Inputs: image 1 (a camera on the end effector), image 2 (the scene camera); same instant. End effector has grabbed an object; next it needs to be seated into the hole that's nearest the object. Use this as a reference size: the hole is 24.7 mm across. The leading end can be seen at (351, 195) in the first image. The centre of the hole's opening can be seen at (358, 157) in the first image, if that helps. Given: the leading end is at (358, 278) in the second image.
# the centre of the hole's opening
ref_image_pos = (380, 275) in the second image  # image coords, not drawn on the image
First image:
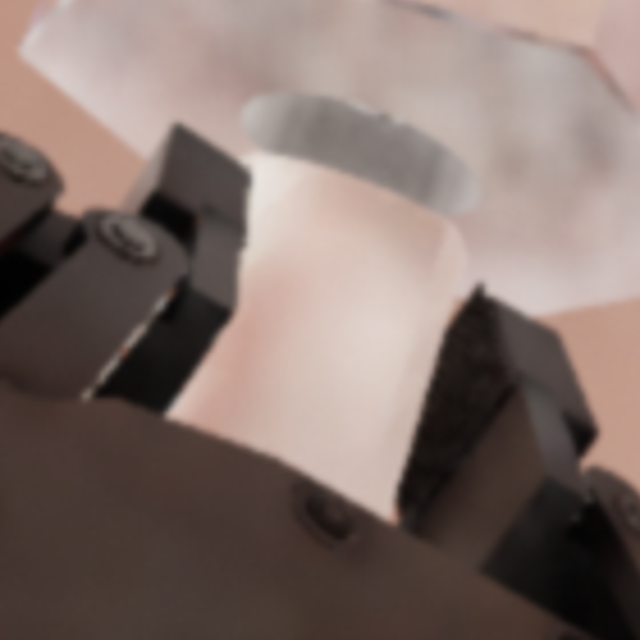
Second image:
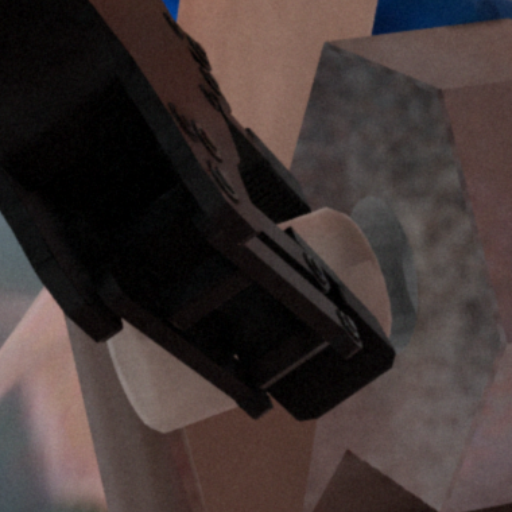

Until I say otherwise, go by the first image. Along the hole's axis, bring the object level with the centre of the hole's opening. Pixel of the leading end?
(363, 158)

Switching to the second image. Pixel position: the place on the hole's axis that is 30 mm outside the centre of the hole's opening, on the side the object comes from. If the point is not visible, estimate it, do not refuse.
(202, 304)

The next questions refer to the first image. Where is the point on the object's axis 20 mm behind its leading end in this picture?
(281, 405)

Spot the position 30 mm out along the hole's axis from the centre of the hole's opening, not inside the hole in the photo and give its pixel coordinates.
(253, 467)

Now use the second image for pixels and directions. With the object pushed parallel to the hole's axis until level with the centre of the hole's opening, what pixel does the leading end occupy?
(381, 275)

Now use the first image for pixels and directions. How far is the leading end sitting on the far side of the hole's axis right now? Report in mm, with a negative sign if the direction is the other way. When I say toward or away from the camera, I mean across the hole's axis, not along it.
0

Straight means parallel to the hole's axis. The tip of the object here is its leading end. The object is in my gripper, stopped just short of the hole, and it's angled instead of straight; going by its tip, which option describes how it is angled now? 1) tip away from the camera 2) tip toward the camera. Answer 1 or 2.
2

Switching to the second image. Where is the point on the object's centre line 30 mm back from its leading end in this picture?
(181, 341)

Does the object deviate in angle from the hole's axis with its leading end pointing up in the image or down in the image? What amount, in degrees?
Up, 10°

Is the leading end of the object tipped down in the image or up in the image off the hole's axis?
Up
